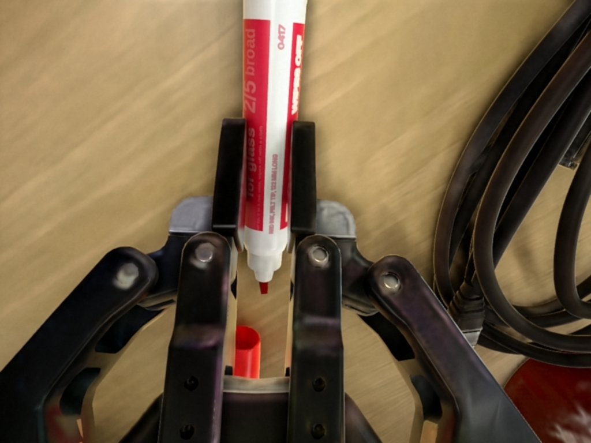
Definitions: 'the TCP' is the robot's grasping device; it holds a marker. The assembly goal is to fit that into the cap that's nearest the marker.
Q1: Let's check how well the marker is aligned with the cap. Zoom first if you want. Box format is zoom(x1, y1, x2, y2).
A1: zoom(180, 190, 350, 360)
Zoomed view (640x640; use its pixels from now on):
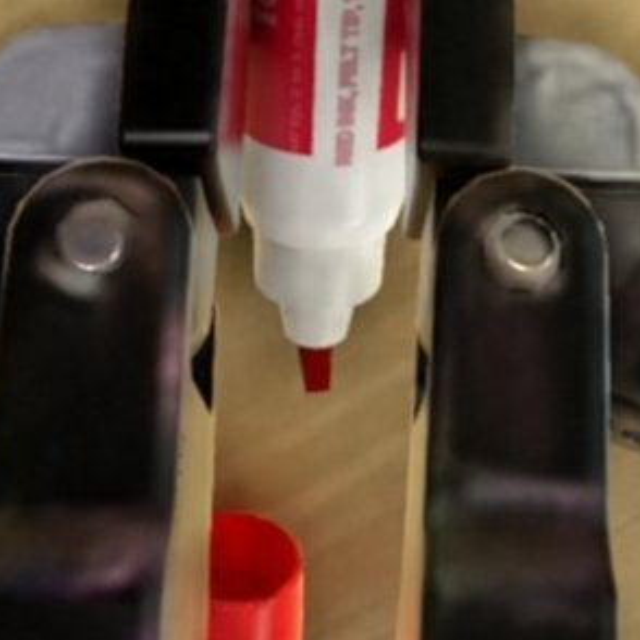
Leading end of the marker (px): (315, 385)
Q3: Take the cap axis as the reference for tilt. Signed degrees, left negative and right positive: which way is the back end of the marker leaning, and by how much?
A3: -3.6°
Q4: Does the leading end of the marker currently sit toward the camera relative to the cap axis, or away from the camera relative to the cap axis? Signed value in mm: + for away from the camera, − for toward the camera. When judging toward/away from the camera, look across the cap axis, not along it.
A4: 0.3
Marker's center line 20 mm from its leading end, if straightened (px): (334, 220)
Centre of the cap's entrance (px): (233, 557)
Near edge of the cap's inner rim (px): (227, 602)
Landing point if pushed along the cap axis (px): (295, 559)
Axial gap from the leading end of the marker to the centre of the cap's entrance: 23.8 mm
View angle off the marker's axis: 53.5 degrees
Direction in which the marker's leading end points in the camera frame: [-0.07, 0.90, 0.43]
